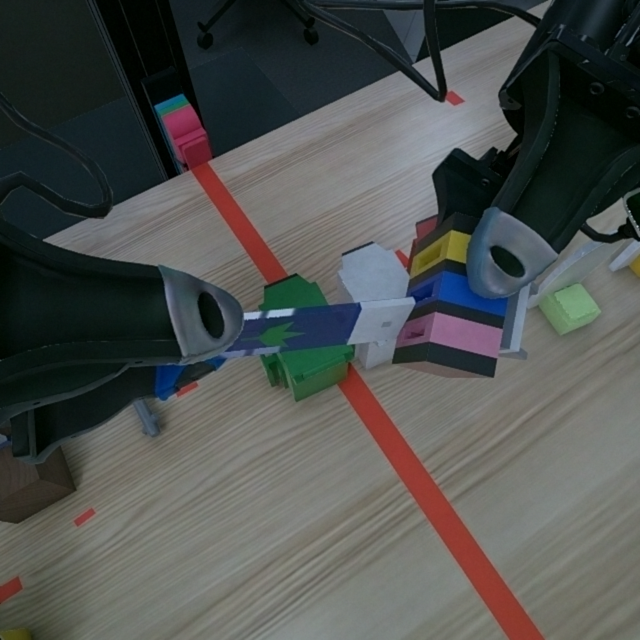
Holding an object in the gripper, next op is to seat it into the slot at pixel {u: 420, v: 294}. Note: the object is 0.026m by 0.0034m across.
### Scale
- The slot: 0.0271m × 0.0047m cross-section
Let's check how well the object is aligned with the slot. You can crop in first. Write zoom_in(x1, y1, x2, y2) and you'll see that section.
zoom_in(220, 110, 520, 410)
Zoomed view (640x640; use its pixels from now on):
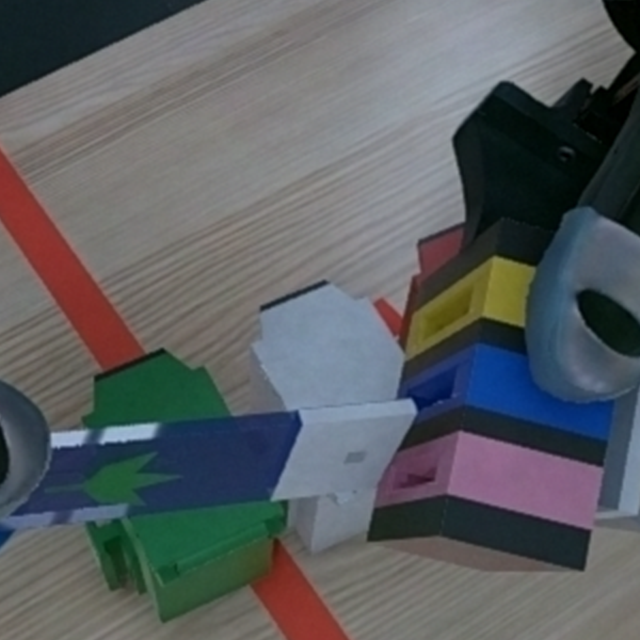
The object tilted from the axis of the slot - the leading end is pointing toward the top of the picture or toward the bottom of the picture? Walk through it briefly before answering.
Leading end at (393, 445)
50 mm back along its center line: (134, 473)
If it were straight, that would be at (135, 380)
The difference has a component of 87.1 px toward the bottom of the picture
At about 5.56 px/mm, that's 87.1 / 5.56 = 15.7 mm
Its rear end leans asin(15.7 / 50) = 18° that way, so its leading end points toward the top of the picture
So: Up
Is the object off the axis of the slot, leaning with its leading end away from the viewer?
Yes
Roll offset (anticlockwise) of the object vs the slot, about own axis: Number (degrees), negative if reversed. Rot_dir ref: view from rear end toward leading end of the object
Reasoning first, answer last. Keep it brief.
Across its leading end, its midline runs from (390, 438) to (396, 452)
Matched to the slot, that would run from (392, 436) to (394, 454)
So it's rolled about 28° anticlockwise
So: 28
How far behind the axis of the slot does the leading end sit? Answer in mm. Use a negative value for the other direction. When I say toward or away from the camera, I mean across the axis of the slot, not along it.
-5.3
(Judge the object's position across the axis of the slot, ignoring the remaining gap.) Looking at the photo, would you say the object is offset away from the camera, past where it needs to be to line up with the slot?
No
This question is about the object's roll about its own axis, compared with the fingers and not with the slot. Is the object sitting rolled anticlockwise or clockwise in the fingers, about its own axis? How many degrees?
Anticlockwise, 14°
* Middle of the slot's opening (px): (428, 393)
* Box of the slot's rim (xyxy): [403, 369, 456, 414]
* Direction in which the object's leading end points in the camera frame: [0.96, -0.10, 0.27]
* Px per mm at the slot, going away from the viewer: 1.6
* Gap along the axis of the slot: 5.5 mm
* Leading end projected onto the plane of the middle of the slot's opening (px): (420, 452)
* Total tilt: 21°
